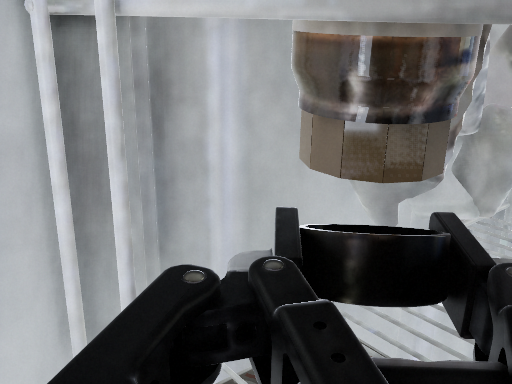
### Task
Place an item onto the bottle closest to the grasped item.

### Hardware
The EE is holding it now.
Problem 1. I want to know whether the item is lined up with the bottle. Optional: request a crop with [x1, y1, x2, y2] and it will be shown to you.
[210, 90, 500, 380]
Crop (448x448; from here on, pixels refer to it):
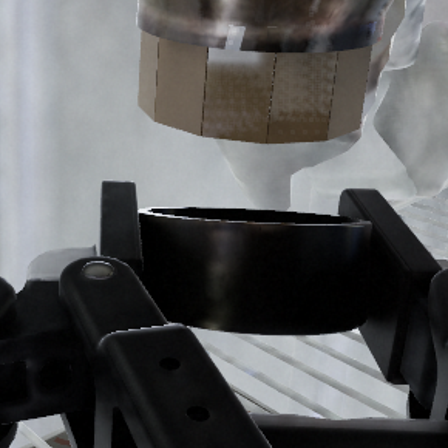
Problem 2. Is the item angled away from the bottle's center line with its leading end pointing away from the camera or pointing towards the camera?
away
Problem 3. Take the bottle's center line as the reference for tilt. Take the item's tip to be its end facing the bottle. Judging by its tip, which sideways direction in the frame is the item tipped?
Left
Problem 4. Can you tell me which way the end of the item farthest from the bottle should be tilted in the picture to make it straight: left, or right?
Left
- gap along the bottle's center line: 23 mm
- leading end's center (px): (250, 214)
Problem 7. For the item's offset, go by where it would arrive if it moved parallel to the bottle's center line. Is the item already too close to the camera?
No
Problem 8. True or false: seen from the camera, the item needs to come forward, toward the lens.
True
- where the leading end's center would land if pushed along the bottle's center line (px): (261, 102)
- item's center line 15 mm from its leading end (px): (247, 292)
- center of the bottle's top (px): (247, 110)
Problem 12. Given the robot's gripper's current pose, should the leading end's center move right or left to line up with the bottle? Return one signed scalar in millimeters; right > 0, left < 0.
-2
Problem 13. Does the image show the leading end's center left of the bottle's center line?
no
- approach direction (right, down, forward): [0.02, -0.94, -0.33]
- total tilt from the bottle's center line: 19 degrees
